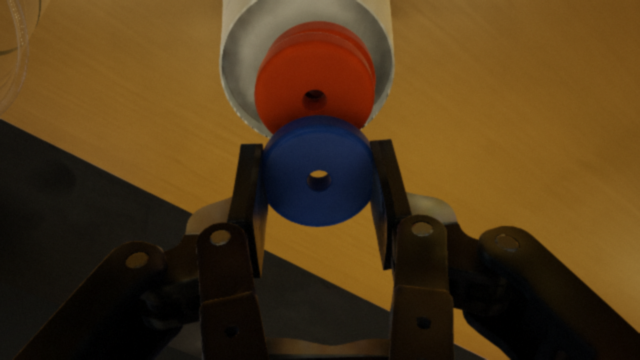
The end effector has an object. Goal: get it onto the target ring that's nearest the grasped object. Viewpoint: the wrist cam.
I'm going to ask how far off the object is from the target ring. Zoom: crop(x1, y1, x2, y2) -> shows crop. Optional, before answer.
crop(170, 10, 510, 350)
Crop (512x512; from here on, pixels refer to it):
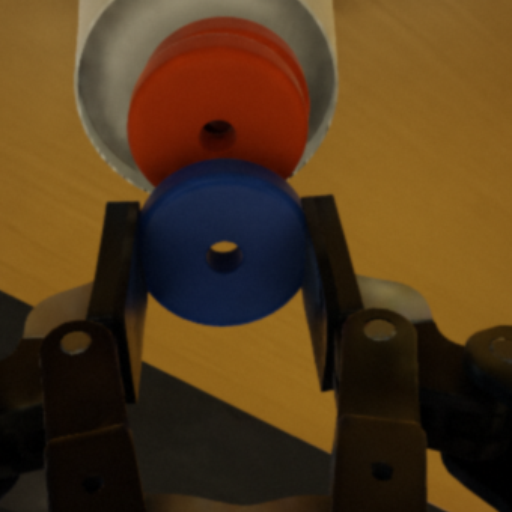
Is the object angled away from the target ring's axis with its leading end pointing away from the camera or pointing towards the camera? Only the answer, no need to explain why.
Away
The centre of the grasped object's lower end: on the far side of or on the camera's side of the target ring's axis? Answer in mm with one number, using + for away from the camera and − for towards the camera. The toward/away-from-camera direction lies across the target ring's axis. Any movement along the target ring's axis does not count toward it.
21
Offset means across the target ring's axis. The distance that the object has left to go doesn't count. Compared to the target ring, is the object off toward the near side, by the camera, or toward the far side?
Toward the far side, 21 mm.
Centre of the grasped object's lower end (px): (223, 234)
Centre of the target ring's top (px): (218, 137)
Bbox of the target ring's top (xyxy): [127, 51, 307, 211]
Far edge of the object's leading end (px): (226, 303)
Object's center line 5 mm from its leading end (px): (223, 245)
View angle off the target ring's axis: 28.8°
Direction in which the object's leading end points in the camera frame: [-0.03, -0.53, 0.85]
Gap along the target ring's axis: 4 mm
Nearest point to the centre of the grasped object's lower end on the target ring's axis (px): (218, 147)
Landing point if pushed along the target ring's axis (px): (222, 223)
